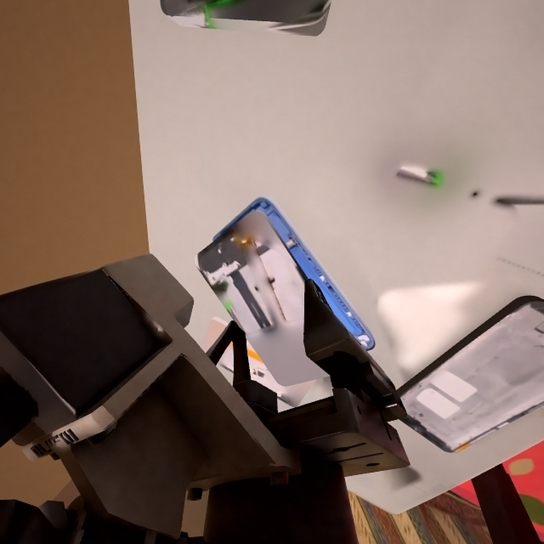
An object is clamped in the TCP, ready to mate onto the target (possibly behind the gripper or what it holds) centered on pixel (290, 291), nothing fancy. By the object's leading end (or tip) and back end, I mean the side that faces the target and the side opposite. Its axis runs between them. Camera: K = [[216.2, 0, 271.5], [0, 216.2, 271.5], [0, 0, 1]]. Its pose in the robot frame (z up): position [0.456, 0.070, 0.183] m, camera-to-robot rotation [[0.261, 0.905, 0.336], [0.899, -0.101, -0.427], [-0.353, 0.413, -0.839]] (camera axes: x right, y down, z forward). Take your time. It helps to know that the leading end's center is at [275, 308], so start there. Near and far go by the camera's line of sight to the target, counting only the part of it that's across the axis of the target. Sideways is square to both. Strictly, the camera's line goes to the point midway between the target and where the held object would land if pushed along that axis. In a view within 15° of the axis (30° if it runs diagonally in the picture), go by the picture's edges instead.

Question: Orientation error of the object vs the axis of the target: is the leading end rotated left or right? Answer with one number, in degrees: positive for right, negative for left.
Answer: -4
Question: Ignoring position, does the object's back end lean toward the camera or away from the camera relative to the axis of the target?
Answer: Toward
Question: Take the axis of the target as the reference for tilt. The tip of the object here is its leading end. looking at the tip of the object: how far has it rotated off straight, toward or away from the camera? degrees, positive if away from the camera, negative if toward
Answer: +10°
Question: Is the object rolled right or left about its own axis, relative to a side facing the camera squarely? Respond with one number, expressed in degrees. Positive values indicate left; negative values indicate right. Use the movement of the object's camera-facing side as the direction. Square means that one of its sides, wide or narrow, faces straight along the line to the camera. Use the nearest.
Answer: -34
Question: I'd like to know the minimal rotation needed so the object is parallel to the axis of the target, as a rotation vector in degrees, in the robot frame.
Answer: [9, 5, 0]
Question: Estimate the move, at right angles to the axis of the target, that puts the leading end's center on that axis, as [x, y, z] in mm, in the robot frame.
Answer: [3.7, 2.2, 0.0]
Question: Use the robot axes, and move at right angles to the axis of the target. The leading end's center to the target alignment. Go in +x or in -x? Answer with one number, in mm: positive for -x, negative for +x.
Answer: -3.7
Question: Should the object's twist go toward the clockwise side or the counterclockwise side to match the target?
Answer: counterclockwise
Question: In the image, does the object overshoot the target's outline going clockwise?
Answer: Yes.
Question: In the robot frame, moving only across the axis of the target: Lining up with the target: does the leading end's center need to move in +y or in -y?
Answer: +y
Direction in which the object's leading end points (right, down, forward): [0.22, -0.31, 0.92]
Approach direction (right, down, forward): [0.35, -0.41, 0.84]
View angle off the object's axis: 31 degrees
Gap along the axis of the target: 35.0 mm
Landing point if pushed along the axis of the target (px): [287, 288]
